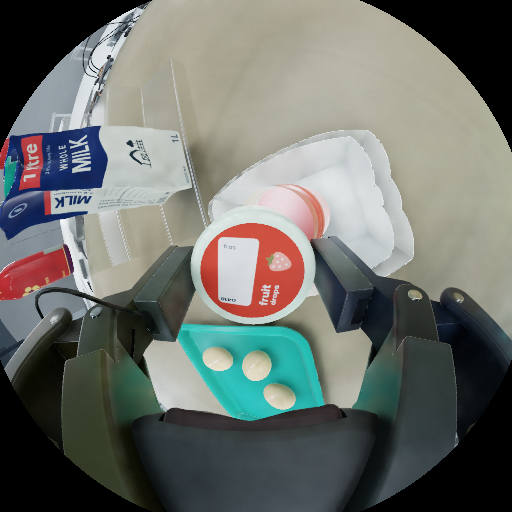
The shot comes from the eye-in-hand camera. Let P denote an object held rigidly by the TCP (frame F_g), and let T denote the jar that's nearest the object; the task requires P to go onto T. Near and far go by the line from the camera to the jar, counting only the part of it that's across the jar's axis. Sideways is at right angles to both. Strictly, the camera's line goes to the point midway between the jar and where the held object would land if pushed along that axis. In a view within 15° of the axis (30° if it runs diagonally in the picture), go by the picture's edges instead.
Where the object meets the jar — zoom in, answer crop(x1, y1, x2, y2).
crop(100, 160, 330, 390)
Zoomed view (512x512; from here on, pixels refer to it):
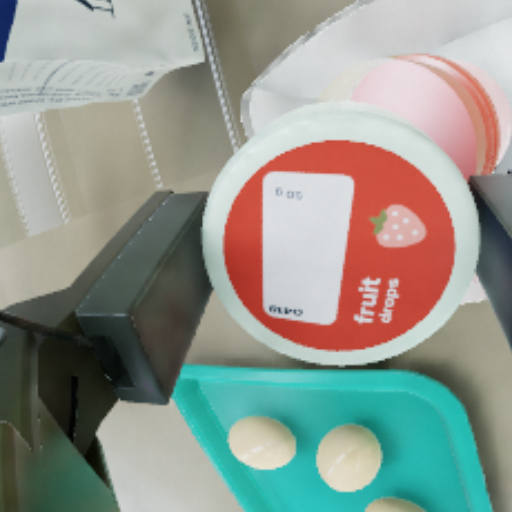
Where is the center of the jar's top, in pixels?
x=385, y=151
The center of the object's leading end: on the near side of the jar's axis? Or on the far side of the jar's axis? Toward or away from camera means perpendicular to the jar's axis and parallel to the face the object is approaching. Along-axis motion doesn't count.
far side
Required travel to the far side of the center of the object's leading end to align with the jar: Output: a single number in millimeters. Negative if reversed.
-10
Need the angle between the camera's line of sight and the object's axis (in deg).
22°
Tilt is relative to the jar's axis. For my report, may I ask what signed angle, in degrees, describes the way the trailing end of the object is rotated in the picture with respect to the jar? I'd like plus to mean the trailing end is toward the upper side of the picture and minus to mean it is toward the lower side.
-15°
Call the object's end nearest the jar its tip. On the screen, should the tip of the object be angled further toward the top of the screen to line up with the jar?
No
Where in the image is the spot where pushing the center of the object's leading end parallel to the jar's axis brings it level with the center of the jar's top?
x=374, y=200
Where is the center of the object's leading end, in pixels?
x=341, y=224
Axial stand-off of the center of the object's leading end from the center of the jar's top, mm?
20 mm
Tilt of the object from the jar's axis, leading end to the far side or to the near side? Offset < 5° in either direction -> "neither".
far side
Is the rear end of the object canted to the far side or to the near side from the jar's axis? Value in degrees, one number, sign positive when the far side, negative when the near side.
-22
